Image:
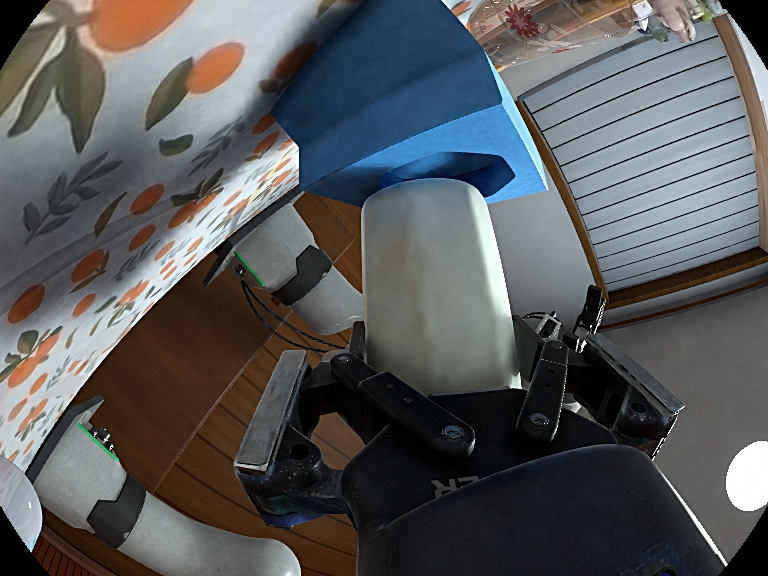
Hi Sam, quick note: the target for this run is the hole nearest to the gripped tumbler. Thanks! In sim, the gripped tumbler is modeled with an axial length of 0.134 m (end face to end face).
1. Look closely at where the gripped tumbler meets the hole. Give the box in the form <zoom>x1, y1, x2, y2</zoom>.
<zoom>230, 110, 590, 470</zoom>
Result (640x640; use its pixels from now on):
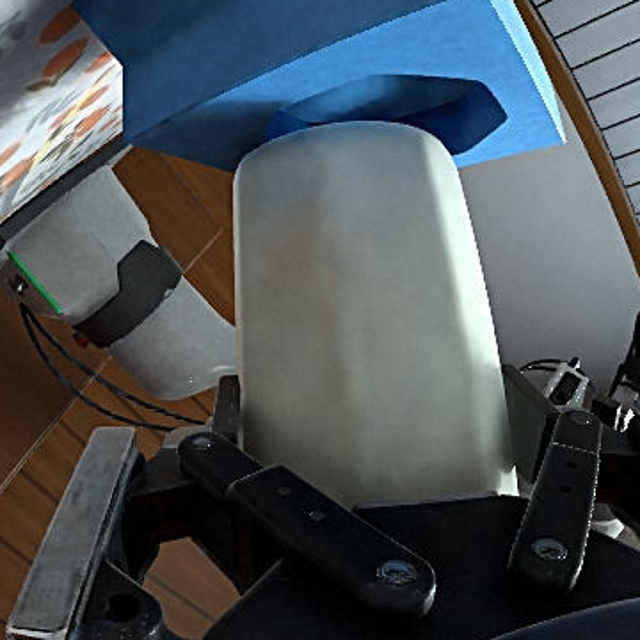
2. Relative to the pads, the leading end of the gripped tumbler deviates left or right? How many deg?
left, 4°
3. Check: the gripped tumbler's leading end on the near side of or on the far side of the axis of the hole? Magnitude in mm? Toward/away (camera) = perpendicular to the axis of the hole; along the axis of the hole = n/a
far side, 11.8 mm
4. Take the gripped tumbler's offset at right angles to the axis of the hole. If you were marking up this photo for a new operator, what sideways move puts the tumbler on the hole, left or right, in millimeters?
Right, 14.6 mm
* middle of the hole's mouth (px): (384, 133)
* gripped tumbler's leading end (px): (339, 161)
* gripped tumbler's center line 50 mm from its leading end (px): (360, 322)
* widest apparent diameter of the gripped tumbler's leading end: 207 px
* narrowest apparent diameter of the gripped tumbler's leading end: 71 px
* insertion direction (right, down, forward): [-0.09, -0.99, 0.07]
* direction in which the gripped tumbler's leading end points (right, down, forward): [-0.10, -0.99, 0.07]
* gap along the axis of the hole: 2.6 mm
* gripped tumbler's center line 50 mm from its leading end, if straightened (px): (358, 322)
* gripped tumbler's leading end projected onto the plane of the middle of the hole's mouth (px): (338, 153)
